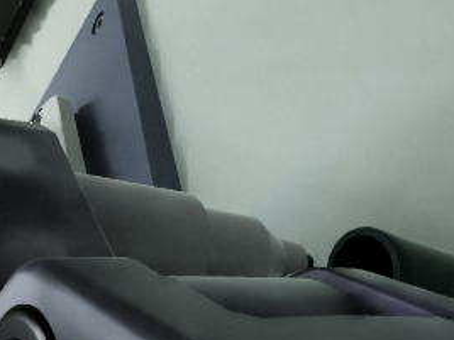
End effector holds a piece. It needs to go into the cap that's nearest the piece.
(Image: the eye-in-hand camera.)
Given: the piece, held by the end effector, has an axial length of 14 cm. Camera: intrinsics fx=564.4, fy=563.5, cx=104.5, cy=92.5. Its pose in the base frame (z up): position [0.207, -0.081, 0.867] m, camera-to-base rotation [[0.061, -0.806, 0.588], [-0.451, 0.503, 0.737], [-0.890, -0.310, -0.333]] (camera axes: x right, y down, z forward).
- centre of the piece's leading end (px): (310, 263)

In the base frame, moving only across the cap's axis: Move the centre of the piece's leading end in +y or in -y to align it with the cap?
-y

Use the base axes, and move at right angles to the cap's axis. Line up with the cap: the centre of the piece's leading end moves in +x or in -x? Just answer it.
-x
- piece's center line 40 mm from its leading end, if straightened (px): (127, 213)

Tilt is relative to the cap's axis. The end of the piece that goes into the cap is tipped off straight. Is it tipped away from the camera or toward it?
away
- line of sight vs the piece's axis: 44 degrees
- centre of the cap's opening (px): (361, 272)
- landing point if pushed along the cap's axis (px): (335, 270)
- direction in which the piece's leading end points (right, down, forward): [0.89, 0.23, 0.40]

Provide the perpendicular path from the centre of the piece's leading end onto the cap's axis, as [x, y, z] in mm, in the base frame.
[-2.0, -5.8, 0.0]

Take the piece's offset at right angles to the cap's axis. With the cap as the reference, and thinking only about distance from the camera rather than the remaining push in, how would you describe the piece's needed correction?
Closer to the camera

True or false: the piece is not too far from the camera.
False
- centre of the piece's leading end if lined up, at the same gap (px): (334, 265)

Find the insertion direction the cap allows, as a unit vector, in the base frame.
[0.00, 0.00, -1.00]

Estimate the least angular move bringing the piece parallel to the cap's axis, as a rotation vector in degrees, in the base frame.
[-1, 6, 0]
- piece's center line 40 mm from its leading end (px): (129, 236)
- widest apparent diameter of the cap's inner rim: 77 px
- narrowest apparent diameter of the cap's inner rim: 61 px
